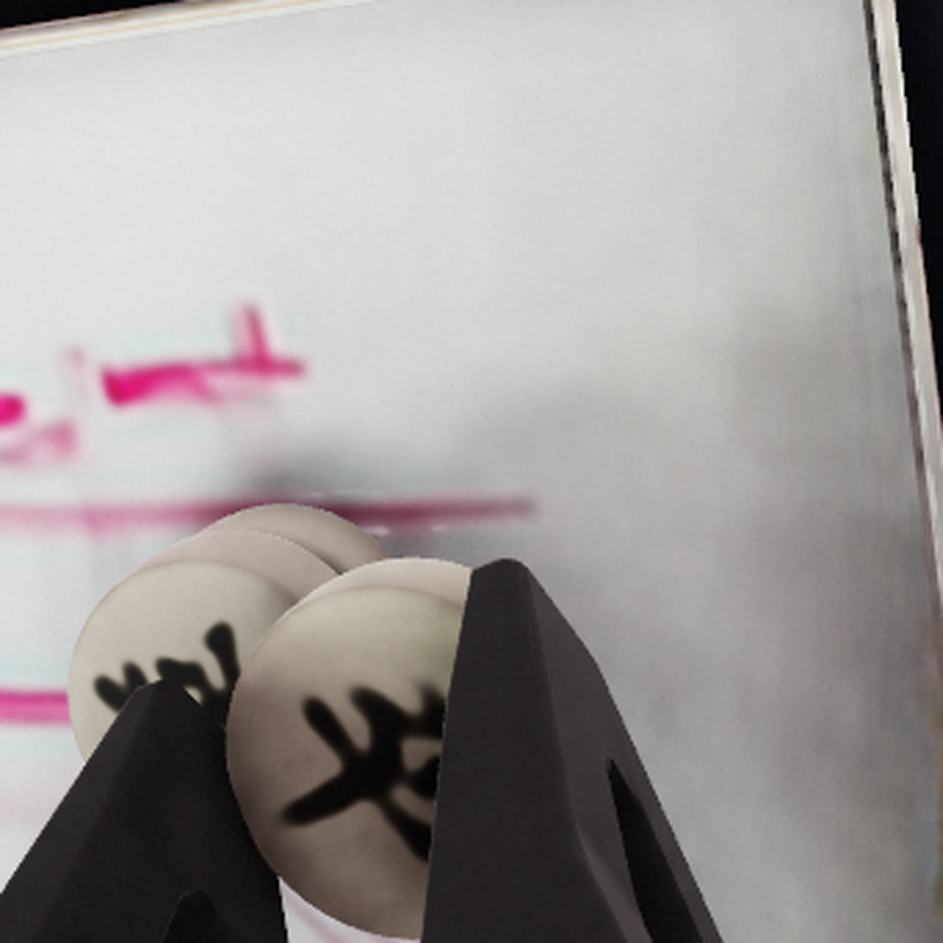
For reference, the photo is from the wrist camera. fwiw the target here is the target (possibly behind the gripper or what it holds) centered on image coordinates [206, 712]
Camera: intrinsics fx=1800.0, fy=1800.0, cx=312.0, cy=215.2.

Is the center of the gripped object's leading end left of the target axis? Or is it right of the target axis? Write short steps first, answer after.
Leading end at (426, 721), target at (206, 712)
Gap along the axis ≈ 4.7 mm
Pushed straight on, it lands at (440, 700)
Its miss has a component of 235.0 px right
Scale that way ≈ 11.67 px/mm
Offset = 235.0 / 11.67 = 20.1 mm
=> Right
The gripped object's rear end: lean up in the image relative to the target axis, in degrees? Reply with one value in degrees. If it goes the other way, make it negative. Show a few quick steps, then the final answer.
Leading end at (426, 721)
10 mm back along its center line: (391, 763)
If it were straight, that would be at (395, 771)
The difference has a component of 7.7 px up in the image
At about 13.16 px/mm, that's 7.7 / 13.16 = 0.6 mm
Its rear end leans asin(0.6 / 10) = 3° that way, so its leading end points down in the image
=> 3
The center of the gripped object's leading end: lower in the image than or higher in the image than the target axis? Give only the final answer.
Higher
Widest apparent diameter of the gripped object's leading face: 346 px
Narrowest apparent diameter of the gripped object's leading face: 311 px
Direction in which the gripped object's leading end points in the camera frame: [0.31, -0.04, 0.95]
